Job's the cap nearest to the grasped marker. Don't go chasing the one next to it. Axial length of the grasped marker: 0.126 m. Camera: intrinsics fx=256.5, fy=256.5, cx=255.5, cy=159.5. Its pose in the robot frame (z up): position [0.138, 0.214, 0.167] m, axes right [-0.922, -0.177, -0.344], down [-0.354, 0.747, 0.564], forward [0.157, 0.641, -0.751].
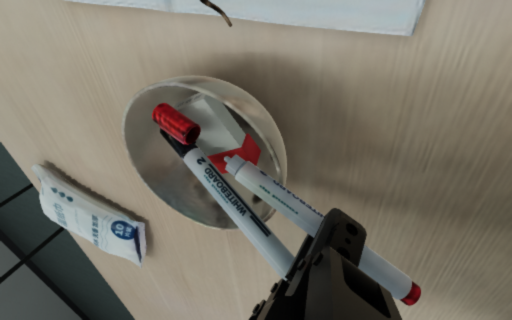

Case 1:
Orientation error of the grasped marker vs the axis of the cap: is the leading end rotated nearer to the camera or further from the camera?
nearer
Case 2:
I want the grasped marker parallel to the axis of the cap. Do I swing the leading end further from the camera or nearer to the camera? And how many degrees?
further, 7°
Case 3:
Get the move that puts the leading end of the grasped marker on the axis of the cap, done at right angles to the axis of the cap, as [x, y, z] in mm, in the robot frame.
[-0.1, 0.2, -0.6]
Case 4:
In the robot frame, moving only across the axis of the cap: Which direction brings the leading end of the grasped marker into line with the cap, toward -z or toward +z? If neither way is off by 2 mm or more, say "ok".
ok
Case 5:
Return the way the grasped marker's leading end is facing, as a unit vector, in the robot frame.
[0.97, -0.18, -0.17]
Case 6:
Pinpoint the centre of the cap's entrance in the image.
(193, 135)
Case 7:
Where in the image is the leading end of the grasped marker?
(224, 157)
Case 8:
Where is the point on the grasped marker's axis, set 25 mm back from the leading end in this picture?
(257, 181)
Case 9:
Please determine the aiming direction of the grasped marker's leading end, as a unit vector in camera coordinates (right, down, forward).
[-0.80, -0.58, 0.17]
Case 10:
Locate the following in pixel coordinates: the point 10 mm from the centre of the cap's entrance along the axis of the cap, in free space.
(204, 143)
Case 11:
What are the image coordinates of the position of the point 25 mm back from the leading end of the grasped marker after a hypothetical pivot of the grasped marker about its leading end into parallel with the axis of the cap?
(257, 180)
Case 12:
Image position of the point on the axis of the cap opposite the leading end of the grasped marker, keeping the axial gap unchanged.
(225, 157)
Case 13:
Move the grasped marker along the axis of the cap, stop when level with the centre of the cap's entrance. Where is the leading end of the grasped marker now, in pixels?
(192, 135)
